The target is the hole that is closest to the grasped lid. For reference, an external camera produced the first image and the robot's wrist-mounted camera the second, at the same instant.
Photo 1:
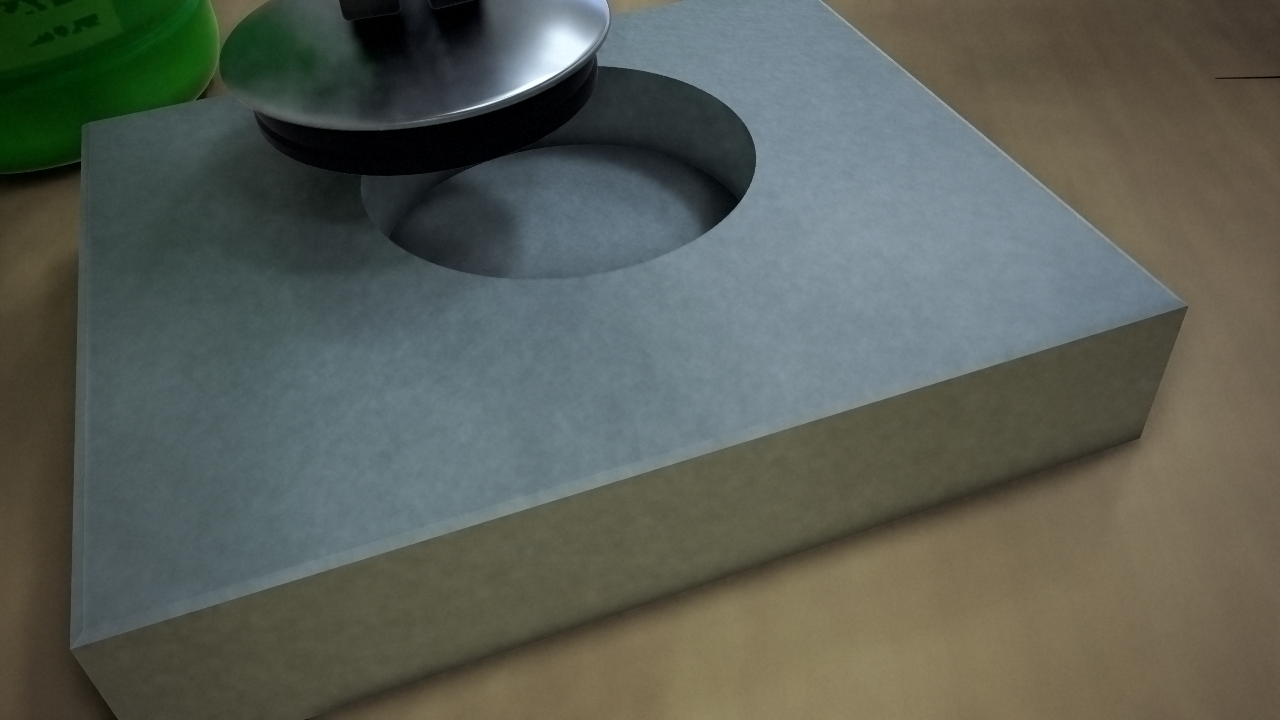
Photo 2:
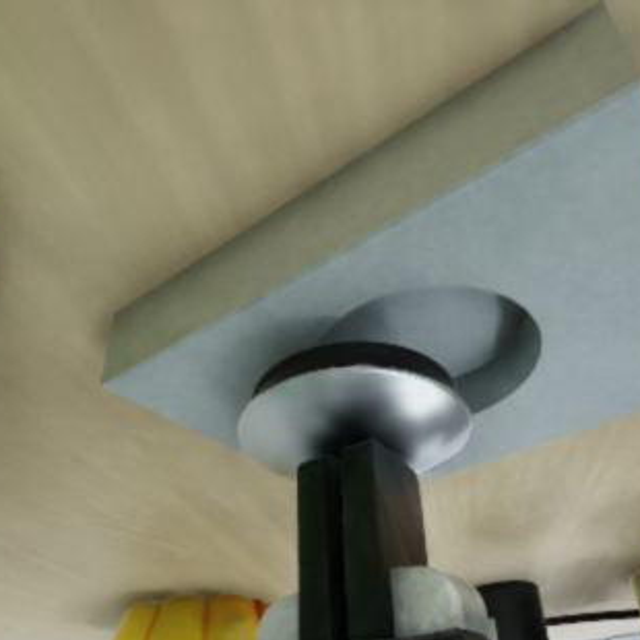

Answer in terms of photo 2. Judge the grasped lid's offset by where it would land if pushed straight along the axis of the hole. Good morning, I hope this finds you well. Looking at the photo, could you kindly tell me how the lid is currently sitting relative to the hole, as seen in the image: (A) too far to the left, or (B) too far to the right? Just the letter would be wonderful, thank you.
A

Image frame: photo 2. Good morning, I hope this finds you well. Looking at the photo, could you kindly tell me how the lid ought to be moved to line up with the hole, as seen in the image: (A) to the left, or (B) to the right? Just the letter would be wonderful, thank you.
B

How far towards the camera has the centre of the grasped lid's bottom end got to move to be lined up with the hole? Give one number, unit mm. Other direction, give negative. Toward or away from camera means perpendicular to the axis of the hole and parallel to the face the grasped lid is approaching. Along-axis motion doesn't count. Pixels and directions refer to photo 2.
-1.8

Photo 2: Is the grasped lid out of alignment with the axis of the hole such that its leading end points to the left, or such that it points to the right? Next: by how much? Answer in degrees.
1° right

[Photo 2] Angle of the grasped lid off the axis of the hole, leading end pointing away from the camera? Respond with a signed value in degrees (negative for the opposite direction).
+1
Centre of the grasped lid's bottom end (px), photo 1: (429, 86)
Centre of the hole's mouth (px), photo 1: (558, 158)
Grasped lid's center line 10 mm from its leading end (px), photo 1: (415, 16)
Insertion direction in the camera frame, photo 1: [0.05, 0.74, 0.67]
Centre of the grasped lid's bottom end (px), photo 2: (356, 406)
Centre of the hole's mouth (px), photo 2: (426, 368)
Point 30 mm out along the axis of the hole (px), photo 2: (443, 483)
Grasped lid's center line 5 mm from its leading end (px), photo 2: (357, 425)
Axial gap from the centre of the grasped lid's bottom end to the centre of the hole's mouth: 9.5 mm
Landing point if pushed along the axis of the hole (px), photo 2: (353, 372)
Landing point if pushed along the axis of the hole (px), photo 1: (441, 148)

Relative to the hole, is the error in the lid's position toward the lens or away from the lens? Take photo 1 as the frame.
Away from the lens

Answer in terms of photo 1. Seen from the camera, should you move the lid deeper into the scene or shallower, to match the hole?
Shallower
